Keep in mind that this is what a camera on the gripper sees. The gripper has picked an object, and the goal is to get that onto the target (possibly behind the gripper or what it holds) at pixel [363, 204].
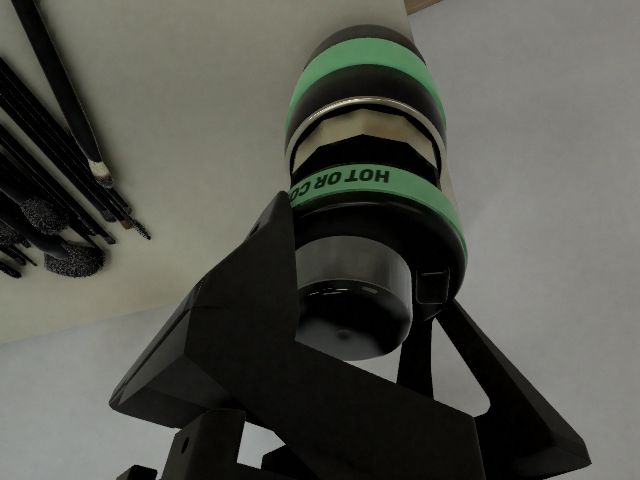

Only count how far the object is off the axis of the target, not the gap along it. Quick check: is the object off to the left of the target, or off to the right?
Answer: It's off to the left.
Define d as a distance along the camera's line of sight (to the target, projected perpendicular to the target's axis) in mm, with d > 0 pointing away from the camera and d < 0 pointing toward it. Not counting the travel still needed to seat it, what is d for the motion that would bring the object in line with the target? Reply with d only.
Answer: -4
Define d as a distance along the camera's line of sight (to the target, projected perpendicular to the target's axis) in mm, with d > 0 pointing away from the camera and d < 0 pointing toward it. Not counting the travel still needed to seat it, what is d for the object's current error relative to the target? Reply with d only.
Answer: 4
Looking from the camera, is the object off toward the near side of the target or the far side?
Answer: Far side
